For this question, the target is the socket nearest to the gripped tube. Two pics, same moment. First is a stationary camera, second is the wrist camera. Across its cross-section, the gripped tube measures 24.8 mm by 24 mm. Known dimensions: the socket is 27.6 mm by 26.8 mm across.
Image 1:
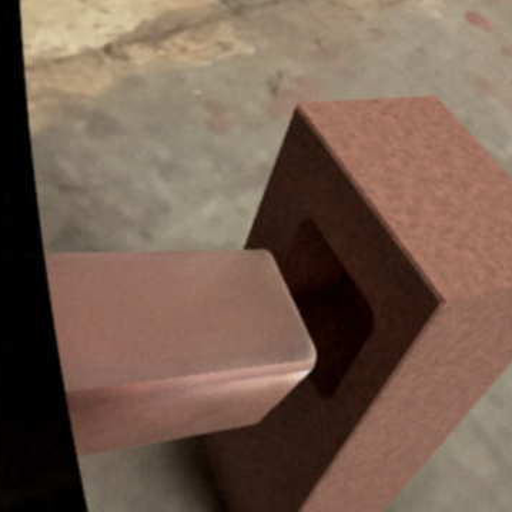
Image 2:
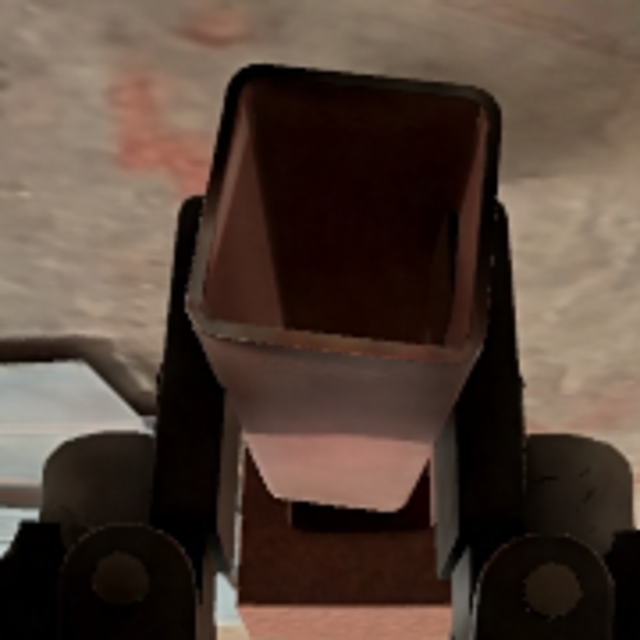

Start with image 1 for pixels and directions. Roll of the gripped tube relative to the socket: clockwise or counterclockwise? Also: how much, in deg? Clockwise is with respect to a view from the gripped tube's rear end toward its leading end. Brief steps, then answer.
Across its leading end, its midline runs from [236, 282] to [284, 397]
Matched to the socket, that would run from [232, 287] to [288, 392]
So it's rolled about 7° clockwise
Final answer: 7° clockwise
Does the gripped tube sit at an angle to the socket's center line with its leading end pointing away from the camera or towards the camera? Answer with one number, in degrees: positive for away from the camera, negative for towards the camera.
8
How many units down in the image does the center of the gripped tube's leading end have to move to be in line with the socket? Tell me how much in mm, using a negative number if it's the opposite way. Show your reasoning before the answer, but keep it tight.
Leading end at [259, 337], socket at [316, 309]
Gap along the axis ≈ 14.1 mm
Pushed straight in, it lands at [324, 322]
Its miss has a component of 14.1 px down in the image
Scale that way ≈ 5.29 px/mm
Offset = 14.1 / 5.29 = 2.7 mm
Final answer: -2.7
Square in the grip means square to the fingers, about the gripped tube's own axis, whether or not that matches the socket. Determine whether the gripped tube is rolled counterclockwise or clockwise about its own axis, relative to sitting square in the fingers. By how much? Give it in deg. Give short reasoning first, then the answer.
Across its leading end, its midline runs from [236, 282] to [284, 397]
Square in the fingers, that would run from [233, 287] to [288, 392]
So it's rolled about 6° clockwise
Final answer: 6° clockwise
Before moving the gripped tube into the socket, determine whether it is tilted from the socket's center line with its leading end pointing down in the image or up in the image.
down
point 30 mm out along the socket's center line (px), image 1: [171, 341]
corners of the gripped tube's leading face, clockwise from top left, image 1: [266, 242], [322, 360], [252, 429], [208, 318]
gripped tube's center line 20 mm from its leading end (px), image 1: [160, 347]
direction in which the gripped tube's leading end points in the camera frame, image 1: [0.81, -0.02, 0.59]
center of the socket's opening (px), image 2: [362, 460]
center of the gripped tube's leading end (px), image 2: [344, 434]
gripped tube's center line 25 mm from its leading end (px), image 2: [345, 406]
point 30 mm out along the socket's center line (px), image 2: [364, 400]
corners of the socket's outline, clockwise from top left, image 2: [290, 391], [434, 390], [438, 531], [285, 531]
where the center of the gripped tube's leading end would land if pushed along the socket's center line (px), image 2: [344, 460]
